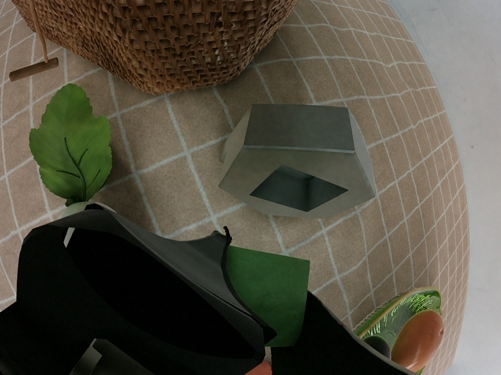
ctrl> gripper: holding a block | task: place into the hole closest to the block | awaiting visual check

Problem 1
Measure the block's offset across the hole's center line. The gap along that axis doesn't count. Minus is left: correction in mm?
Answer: 16 mm
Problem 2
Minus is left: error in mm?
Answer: -16 mm
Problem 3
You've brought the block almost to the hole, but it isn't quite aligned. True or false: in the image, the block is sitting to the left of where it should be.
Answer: True
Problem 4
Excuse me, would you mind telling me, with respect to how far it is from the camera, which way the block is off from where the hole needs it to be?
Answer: Too near the camera
